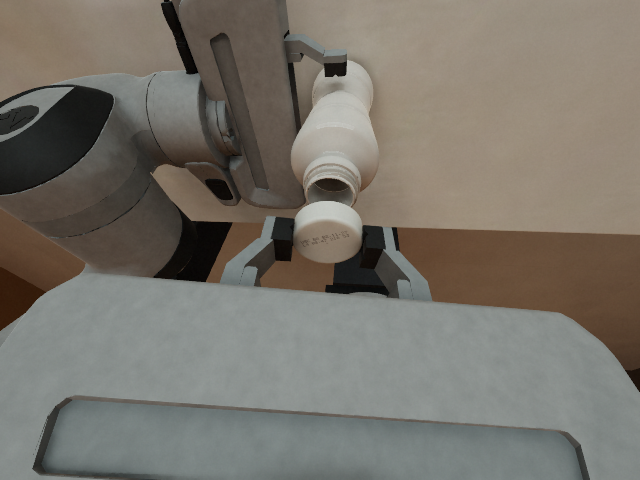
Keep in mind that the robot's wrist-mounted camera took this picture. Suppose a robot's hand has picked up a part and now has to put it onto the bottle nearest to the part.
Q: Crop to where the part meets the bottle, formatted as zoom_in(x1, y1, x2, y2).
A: zoom_in(260, 130, 400, 270)
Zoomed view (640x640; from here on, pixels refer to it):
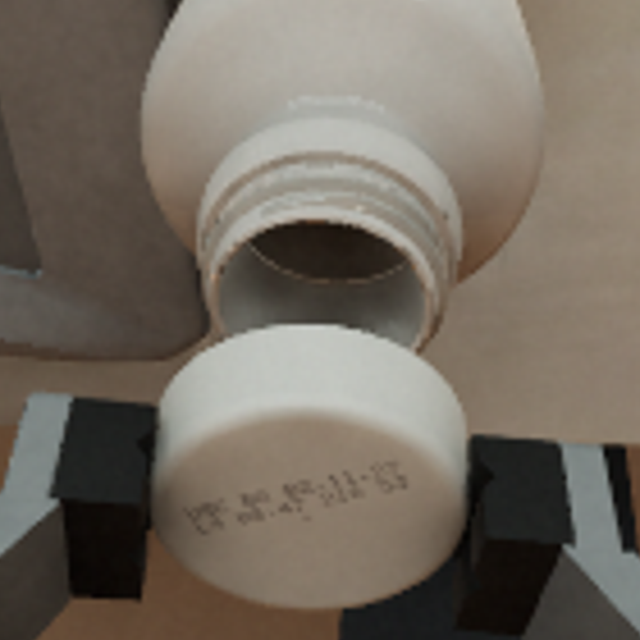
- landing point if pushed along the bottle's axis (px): [327, 289]
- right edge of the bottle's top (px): [436, 323]

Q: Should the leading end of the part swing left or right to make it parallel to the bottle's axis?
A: right

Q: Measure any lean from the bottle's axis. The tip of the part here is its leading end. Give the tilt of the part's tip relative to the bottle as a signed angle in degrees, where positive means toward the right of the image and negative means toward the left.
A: -3°
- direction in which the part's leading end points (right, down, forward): [0.05, -0.75, 0.66]
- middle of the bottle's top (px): [320, 309]
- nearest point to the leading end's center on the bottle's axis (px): [301, 462]
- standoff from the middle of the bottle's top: 29.8 mm

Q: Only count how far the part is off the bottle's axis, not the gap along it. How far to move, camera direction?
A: 3.8 mm away from the camera.

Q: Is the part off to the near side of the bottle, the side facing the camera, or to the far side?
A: near
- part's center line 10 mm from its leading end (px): [307, 502]
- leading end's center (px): [309, 442]
